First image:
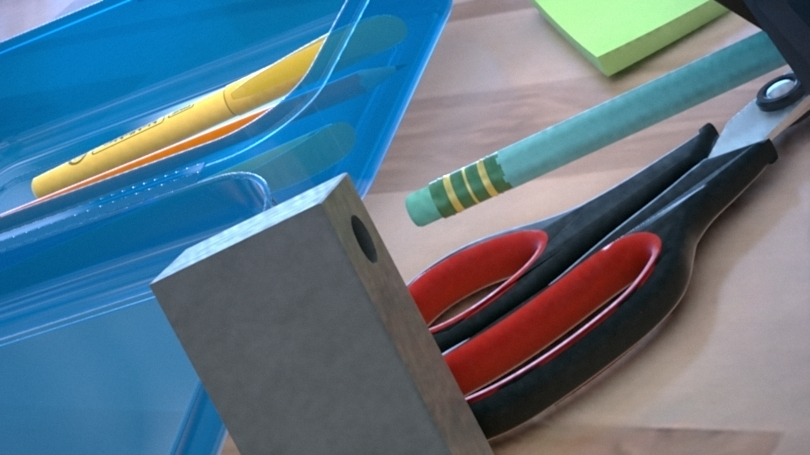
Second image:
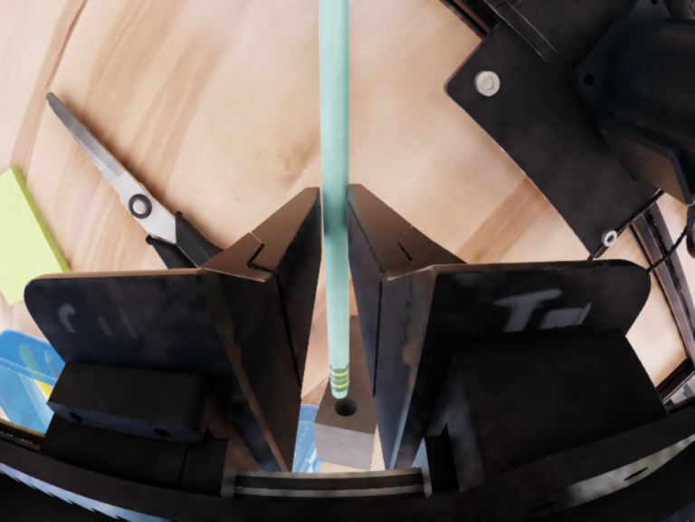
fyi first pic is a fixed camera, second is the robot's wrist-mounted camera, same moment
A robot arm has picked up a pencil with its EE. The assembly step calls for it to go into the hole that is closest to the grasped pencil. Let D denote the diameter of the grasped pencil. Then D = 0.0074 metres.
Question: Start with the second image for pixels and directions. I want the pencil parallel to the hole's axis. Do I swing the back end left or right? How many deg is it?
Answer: 0°
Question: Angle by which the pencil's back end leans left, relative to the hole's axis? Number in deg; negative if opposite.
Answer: 0
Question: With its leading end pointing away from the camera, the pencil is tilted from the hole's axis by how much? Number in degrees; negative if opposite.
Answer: -1
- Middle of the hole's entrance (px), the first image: [364, 239]
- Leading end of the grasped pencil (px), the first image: [410, 213]
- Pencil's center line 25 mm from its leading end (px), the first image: [533, 157]
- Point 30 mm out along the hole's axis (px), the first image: [510, 170]
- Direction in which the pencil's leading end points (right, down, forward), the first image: [-0.89, 0.40, 0.23]
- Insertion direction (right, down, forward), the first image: [-0.88, 0.41, 0.25]
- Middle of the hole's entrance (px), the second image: [345, 407]
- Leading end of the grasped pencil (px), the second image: [339, 393]
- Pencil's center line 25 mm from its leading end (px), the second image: [338, 351]
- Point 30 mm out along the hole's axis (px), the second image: [346, 360]
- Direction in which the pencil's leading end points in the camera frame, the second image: [0.00, 0.86, 0.51]
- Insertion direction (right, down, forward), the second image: [-0.01, 0.85, 0.52]
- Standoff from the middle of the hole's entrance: 9.5 mm
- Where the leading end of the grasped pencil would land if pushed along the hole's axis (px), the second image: [340, 406]
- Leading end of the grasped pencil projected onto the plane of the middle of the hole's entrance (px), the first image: [365, 234]
